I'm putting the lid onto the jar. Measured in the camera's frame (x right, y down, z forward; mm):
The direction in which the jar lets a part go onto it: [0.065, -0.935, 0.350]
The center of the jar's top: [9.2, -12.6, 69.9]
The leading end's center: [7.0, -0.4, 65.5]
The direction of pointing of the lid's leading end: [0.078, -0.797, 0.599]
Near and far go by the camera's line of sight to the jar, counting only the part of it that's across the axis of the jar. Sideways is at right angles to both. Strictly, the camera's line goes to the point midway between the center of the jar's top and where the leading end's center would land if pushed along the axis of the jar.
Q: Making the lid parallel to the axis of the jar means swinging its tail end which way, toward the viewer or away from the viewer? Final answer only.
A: Away
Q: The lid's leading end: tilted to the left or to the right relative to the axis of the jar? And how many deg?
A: 1 degree left
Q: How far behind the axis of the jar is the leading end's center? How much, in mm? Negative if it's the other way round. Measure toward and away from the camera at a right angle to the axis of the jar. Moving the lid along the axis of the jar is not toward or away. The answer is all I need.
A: 0.0
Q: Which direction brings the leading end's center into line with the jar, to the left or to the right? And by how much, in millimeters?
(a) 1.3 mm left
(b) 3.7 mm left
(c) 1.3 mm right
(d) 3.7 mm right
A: c
